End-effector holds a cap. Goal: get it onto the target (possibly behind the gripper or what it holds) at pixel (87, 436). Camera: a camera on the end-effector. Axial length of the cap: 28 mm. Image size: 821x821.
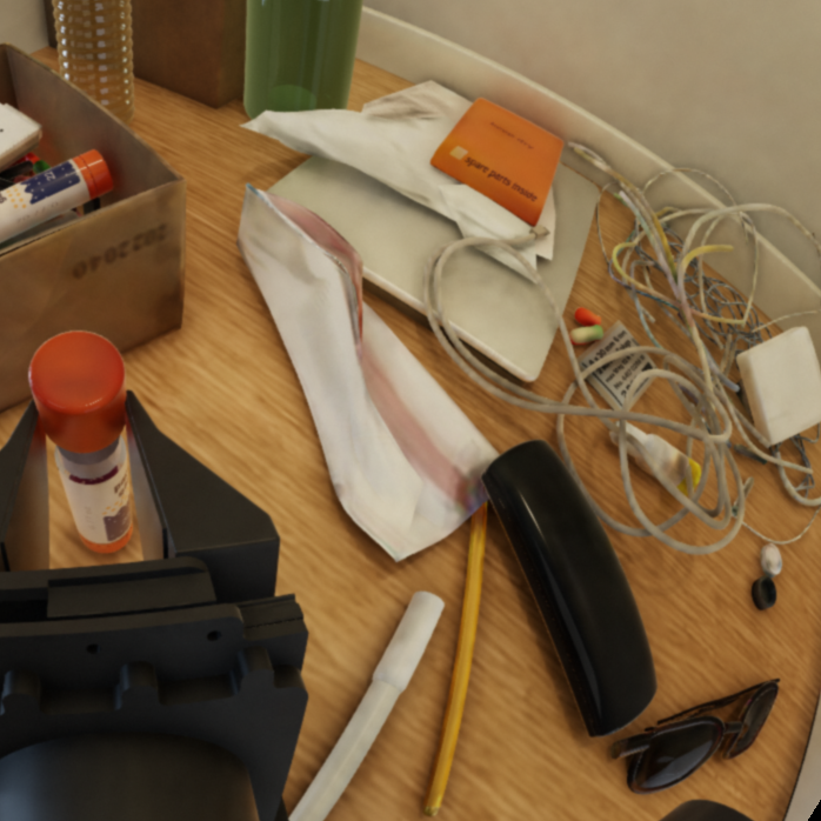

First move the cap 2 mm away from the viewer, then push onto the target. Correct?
Not yet. Swing the cap's back end 6° away from the viewer, pivoting on its leading end. Then make that move, and guide it straight on.
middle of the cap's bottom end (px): (83, 413)
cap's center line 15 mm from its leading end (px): (80, 390)
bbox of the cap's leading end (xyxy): [40, 376, 126, 453]
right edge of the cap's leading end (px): (126, 406)
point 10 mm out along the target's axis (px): (85, 421)
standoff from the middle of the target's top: 18 mm
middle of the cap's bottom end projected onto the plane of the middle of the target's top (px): (88, 441)
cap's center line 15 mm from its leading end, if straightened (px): (79, 386)
